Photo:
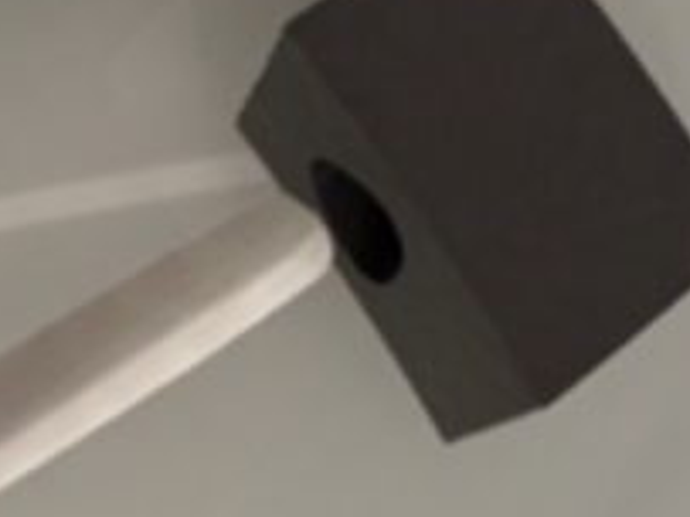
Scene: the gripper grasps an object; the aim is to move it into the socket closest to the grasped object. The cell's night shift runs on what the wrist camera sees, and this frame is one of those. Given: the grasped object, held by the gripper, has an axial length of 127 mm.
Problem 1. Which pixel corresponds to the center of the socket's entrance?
(357, 223)

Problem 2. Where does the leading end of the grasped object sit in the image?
(302, 232)

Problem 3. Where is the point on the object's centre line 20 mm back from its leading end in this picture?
(188, 305)

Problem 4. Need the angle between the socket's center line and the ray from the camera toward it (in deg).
65.1

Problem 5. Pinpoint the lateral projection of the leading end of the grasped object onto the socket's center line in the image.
(298, 264)

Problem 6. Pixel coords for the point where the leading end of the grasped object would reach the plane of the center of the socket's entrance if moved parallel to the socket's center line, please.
(363, 190)

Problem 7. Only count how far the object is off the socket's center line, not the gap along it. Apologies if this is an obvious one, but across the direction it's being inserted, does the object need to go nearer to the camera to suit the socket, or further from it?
further

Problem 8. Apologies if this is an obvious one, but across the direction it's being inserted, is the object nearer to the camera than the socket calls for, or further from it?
nearer

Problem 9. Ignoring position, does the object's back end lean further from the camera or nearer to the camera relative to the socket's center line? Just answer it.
nearer

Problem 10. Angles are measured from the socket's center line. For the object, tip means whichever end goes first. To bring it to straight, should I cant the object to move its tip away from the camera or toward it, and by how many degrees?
Tip toward the camera, 9.8°

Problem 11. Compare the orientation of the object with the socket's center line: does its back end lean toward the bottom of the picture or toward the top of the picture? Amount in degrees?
1.3° up
